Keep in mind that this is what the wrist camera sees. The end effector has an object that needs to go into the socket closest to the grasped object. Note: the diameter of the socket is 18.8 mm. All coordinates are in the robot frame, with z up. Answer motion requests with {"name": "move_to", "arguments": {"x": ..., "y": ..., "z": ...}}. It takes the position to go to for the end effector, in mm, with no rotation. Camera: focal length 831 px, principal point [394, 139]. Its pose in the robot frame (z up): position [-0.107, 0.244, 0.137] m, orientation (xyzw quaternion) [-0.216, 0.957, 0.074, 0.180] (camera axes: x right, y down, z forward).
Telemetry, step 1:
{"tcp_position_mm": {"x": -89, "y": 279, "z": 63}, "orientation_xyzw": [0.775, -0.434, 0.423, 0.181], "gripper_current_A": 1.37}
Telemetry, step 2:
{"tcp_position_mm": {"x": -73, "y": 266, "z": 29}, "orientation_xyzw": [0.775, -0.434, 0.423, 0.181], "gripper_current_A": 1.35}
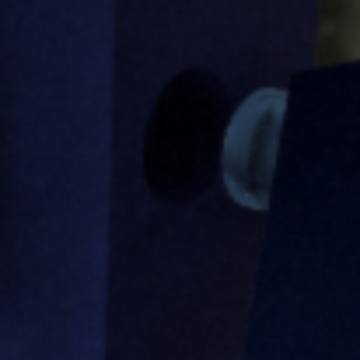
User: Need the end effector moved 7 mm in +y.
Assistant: {"name": "move_to", "arguments": {"x": -73, "y": 273, "z": 29}}
